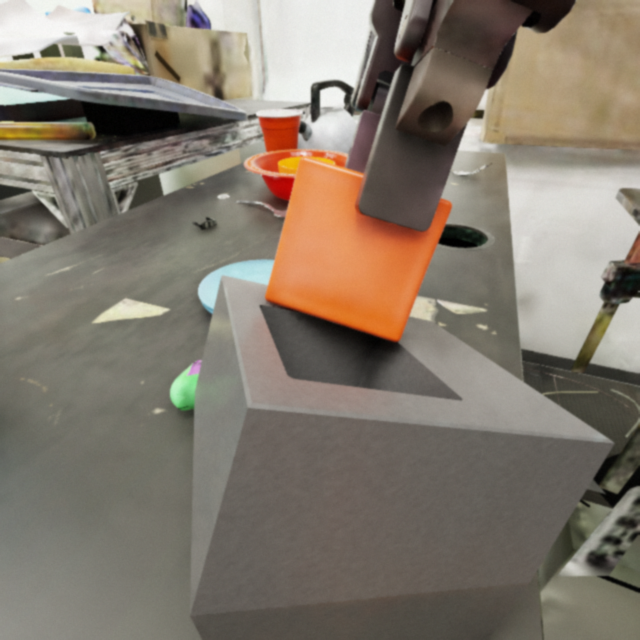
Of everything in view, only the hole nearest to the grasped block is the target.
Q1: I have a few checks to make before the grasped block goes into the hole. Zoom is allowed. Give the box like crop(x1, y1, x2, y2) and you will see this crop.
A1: crop(160, 150, 510, 500)
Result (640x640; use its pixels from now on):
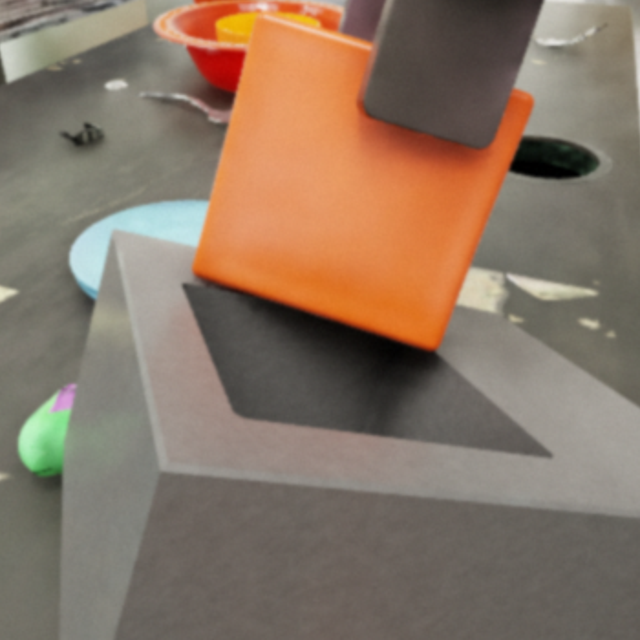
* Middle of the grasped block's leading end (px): (321, 287)
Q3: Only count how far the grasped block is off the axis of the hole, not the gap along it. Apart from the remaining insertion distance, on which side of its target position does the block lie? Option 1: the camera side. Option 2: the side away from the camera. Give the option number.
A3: 2
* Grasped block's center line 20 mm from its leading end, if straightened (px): (351, 195)
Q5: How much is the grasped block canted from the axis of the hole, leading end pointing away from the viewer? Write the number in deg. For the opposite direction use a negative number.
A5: -1
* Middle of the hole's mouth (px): (345, 359)
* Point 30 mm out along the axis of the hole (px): (410, 171)
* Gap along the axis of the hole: 0.7 mm
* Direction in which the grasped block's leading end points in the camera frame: [-0.28, 0.92, 0.27]
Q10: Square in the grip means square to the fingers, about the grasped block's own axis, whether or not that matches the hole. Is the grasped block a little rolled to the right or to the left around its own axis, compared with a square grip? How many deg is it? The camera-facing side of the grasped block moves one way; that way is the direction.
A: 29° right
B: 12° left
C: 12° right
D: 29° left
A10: B
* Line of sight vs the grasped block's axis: 77°
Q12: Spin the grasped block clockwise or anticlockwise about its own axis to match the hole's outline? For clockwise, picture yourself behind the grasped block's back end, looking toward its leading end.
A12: Anticlockwise
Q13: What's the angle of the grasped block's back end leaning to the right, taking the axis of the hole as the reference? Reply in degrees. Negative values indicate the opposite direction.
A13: 0
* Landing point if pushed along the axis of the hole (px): (320, 290)
